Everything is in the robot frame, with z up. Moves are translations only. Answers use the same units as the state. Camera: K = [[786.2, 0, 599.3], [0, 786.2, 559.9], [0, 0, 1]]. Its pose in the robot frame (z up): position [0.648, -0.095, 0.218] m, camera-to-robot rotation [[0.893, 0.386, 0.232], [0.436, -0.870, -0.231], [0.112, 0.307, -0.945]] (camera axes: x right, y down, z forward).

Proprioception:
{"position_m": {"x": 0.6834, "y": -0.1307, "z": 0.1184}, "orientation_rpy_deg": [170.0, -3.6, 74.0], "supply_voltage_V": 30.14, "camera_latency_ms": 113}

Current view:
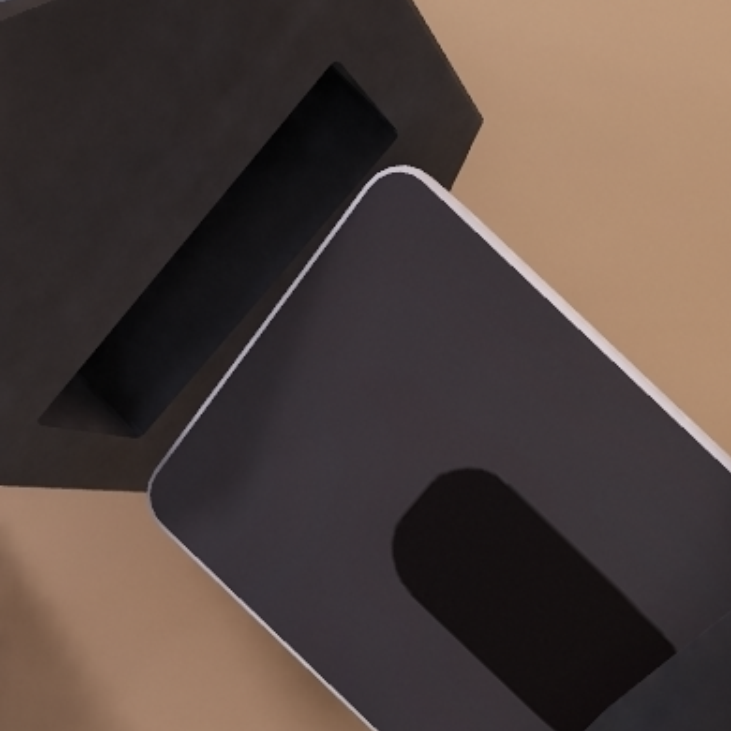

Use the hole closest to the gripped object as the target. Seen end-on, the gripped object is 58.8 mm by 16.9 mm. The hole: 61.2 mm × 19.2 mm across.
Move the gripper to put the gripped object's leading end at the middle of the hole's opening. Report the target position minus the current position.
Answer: {"x": -0.0115, "y": 0.0043, "z": -0.0045}
